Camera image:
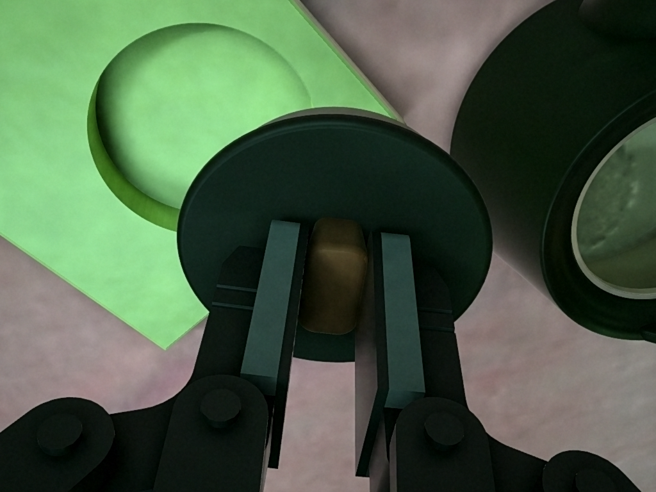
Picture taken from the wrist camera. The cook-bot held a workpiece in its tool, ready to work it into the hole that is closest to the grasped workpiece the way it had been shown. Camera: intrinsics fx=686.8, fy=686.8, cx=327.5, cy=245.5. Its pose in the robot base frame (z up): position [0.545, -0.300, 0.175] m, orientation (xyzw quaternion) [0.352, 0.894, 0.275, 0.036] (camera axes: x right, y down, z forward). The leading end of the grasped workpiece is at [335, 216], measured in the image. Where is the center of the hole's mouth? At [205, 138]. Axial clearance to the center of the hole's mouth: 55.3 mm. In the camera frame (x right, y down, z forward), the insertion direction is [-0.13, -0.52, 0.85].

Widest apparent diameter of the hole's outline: 231 px
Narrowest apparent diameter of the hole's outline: 211 px
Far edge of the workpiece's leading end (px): [340, 305]
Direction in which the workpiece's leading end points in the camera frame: [0.04, -0.63, 0.77]
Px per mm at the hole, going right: 3.7
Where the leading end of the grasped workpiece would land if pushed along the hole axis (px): [307, 119]
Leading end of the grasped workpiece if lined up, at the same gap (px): [198, 241]
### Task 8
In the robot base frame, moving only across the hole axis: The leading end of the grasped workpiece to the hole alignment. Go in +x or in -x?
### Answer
+x
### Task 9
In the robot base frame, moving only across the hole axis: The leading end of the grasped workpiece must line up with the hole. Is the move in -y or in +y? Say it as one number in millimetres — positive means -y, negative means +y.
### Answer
15.6
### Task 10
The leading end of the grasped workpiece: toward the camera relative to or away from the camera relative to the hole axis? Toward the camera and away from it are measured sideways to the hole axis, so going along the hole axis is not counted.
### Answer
Toward
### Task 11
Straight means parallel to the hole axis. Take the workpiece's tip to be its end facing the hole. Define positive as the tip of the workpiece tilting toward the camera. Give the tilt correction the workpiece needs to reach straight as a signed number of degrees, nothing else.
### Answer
-8
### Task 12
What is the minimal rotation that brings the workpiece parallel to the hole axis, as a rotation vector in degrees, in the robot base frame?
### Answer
[0, -12, 0]
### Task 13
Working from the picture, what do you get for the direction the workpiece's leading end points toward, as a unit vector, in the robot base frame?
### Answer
[-0.22, 0.00, -0.98]
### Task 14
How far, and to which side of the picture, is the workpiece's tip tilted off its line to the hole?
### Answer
10° to the right
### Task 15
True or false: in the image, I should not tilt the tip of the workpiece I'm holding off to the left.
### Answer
False
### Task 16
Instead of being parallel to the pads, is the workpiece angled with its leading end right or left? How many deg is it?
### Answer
0°
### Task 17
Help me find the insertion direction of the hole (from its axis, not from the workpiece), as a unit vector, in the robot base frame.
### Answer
[0.00, 0.00, -1.00]
